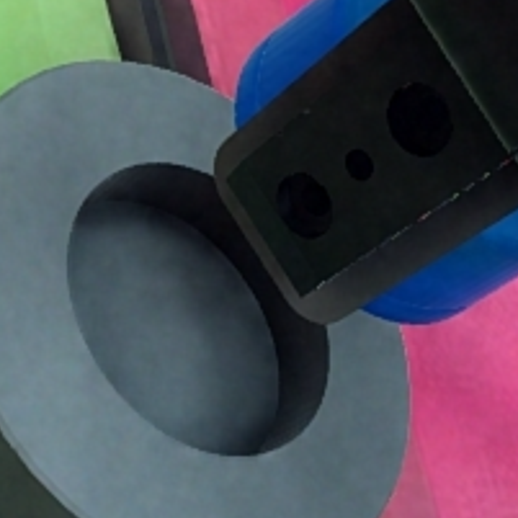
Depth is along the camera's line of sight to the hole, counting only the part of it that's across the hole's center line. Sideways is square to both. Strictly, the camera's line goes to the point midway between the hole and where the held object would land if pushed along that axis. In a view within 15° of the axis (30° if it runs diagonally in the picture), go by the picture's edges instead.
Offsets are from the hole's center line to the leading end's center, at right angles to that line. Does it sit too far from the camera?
Yes.
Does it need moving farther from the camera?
No.
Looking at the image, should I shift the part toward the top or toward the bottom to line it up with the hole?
Shift it toward the bottom of the image.
